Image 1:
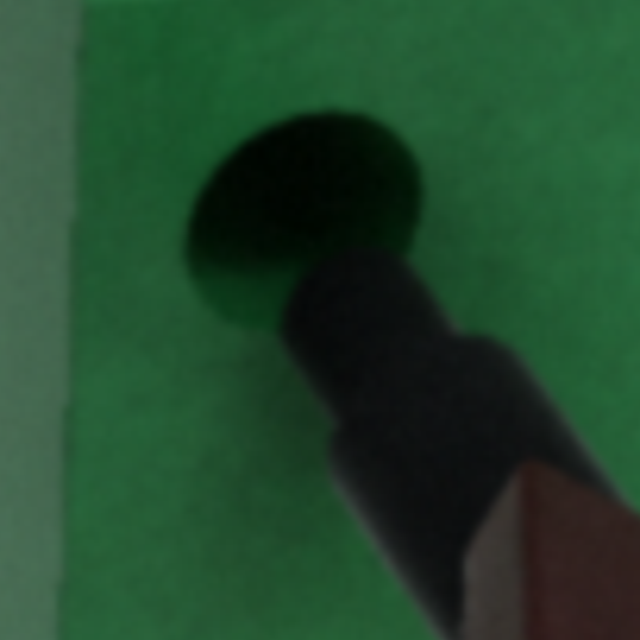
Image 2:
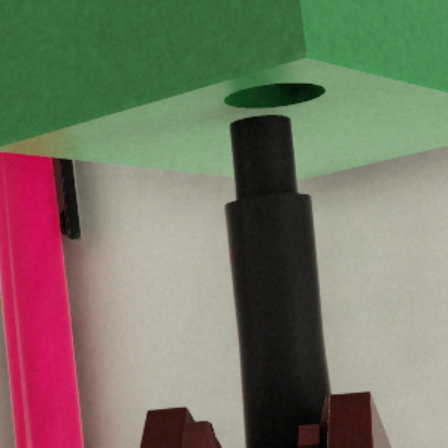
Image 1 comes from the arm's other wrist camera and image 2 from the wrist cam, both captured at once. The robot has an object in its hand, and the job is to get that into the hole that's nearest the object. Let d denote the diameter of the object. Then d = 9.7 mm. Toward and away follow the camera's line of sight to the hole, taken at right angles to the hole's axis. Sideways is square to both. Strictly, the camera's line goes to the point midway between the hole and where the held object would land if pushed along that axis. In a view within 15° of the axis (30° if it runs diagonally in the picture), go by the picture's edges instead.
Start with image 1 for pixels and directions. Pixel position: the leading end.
(351, 313)
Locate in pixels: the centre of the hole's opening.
(306, 225)
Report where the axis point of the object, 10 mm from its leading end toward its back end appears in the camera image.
(443, 444)
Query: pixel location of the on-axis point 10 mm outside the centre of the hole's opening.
(398, 353)
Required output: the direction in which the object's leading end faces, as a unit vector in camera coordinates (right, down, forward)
[-0.44, -0.59, 0.67]
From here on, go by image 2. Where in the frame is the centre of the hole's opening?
(274, 96)
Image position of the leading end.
(260, 122)
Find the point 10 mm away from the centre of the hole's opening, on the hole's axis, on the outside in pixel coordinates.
(283, 185)
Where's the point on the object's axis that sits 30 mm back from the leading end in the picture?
(287, 399)
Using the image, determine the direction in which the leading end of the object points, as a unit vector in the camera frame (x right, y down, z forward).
[-0.12, -0.94, 0.32]
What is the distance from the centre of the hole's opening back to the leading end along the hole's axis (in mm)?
2 mm
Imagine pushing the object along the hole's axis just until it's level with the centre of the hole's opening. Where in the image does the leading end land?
(258, 104)
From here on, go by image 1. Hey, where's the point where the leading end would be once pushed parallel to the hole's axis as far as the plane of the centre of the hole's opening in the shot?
(333, 288)
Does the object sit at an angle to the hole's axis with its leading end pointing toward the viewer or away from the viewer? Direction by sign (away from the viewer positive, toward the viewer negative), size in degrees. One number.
0
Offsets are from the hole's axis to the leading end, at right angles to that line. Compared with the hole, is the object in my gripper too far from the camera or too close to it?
It's too far from the camera.
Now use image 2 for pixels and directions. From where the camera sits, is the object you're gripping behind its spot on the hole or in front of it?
Behind
